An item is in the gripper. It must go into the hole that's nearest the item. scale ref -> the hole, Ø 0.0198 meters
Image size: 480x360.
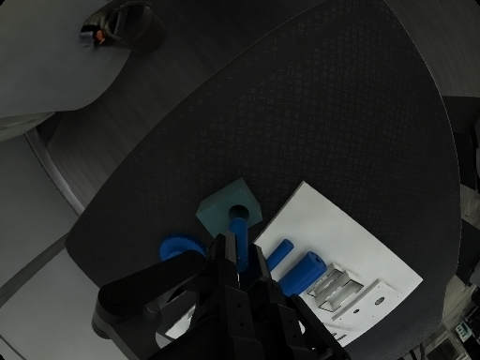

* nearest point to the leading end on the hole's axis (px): (238, 220)
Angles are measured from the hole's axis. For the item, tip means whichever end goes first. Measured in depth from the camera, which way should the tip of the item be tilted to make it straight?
Away from the camera
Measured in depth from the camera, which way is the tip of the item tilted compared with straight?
Toward the camera
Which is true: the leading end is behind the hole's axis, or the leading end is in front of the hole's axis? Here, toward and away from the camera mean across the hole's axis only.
behind
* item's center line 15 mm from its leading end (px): (237, 235)
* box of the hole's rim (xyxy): [228, 204, 249, 223]
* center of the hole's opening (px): (238, 214)
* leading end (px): (238, 224)
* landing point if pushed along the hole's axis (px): (238, 218)
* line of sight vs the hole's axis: 27.1°
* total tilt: 6.0°
